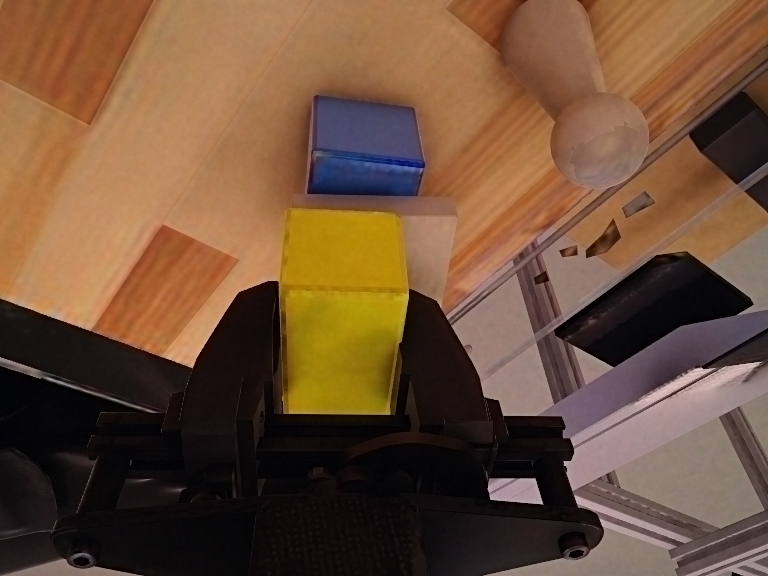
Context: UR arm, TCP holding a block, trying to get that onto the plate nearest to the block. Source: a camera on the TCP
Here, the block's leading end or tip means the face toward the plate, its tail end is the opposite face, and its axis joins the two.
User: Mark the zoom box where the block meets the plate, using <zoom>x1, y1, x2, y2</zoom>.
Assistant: <zoom>110, 120, 480, 490</zoom>
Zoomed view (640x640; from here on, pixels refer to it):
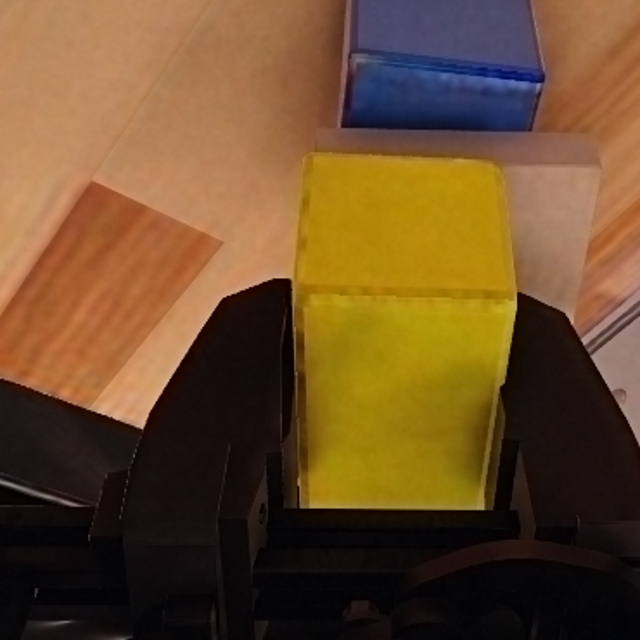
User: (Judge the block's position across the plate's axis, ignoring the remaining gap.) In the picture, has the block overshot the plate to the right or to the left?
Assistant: It has overshot to the left.
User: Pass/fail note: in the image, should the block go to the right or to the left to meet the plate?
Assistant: To the right
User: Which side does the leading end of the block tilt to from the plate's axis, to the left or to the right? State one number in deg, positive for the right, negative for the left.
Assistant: 0
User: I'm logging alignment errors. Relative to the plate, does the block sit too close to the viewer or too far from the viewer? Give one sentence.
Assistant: It sits too far from the viewer.
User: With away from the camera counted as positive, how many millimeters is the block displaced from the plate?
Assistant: 1.4 mm
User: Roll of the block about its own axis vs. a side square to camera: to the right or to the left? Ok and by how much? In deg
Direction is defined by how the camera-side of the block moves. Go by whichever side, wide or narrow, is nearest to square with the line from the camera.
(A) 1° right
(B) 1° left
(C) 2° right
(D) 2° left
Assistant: C
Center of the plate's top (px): (451, 274)
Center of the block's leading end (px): (396, 302)
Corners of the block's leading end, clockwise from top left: (303, 146), (504, 155), (468, 423), (310, 420)
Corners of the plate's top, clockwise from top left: (310, 161), (606, 166), (566, 366), (319, 365)
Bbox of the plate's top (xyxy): [310, 161, 606, 366]
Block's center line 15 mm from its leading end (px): (396, 374)
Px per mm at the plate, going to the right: 6.2
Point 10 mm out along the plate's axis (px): (454, 319)
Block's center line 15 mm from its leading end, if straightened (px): (397, 375)
